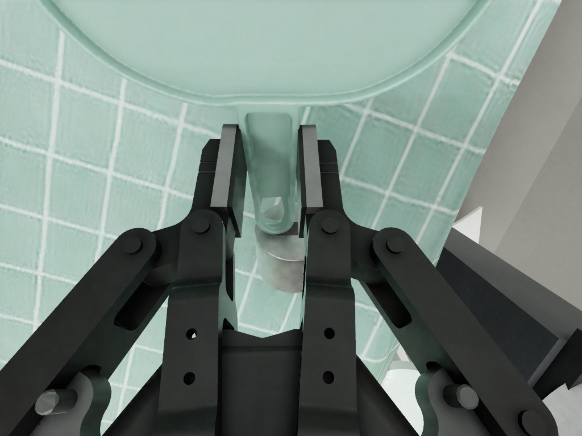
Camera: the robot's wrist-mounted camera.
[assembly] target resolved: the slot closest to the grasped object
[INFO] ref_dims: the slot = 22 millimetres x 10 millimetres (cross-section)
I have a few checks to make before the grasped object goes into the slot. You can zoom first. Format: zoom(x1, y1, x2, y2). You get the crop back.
zoom(160, 70, 350, 260)
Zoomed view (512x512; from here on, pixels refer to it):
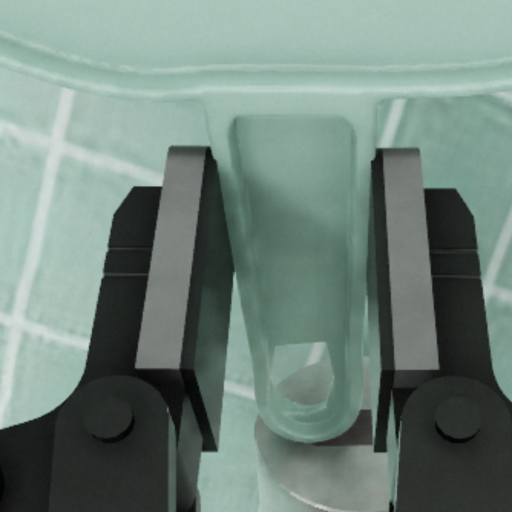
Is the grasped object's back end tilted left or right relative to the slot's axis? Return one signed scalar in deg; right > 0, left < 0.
-1
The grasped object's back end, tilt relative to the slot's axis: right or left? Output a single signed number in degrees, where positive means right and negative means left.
-1
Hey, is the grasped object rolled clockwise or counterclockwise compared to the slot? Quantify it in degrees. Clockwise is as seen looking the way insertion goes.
Clockwise, 1°
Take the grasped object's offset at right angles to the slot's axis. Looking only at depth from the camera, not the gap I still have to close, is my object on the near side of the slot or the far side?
It's on the near side.
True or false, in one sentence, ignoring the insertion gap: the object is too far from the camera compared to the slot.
False, it is not too far from the camera.
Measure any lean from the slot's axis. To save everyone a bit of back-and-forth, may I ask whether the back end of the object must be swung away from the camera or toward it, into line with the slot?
Away
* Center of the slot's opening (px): (361, 427)
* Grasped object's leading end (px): (309, 428)
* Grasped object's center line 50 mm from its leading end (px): (299, 250)
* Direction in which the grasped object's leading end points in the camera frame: [-0.01, 0.58, 0.81]
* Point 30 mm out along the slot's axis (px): (366, 315)
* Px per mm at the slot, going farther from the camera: 3.6
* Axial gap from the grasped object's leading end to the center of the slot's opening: 0.001 m
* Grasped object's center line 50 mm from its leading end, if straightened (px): (306, 220)
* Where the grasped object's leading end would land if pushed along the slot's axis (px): (310, 430)
